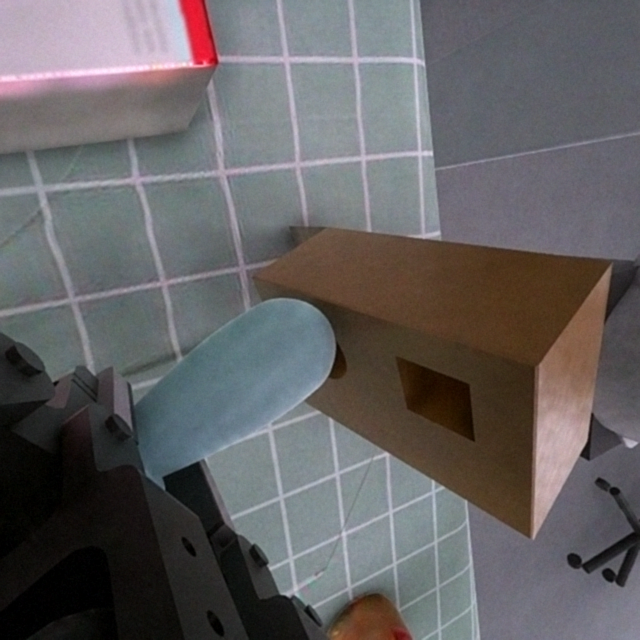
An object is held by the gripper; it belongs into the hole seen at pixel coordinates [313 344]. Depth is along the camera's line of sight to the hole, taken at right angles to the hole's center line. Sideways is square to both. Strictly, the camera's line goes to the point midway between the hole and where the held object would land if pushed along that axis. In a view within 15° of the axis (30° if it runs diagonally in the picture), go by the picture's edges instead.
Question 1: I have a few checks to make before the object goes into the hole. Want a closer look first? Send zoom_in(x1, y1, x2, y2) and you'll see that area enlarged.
zoom_in(80, 110, 460, 490)
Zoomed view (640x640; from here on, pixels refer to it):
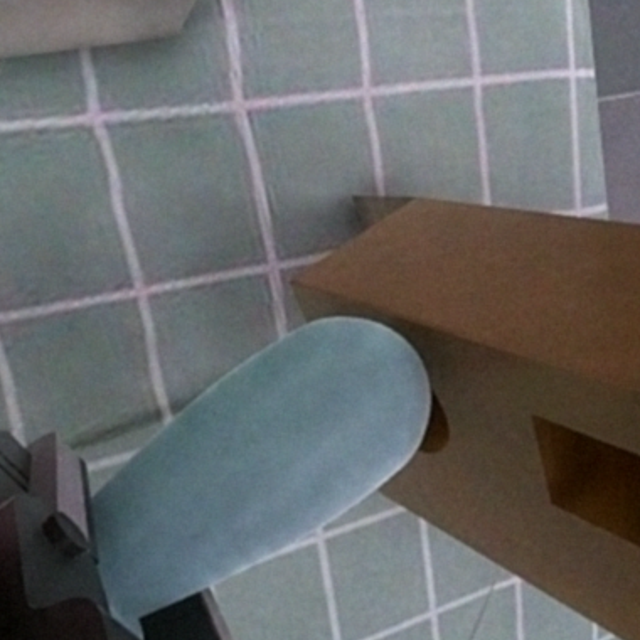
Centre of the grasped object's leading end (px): (410, 355)
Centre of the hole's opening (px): (392, 395)
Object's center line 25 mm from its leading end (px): (300, 432)
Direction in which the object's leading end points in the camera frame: [0.76, -0.53, 0.37]
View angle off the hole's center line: 65°
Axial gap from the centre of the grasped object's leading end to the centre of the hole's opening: 2 mm
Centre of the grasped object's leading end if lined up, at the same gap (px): (387, 399)
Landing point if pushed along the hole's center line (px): (416, 350)
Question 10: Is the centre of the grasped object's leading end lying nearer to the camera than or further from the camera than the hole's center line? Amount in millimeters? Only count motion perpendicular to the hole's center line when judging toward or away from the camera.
Nearer, 21 mm
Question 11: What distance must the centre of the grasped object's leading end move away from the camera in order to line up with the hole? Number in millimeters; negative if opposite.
+21
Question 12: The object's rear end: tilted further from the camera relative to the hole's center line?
Yes
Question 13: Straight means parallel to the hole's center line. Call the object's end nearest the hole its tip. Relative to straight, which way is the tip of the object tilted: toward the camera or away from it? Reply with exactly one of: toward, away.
toward
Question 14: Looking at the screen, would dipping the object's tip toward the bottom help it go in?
No
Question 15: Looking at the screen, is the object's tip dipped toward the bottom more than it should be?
Yes
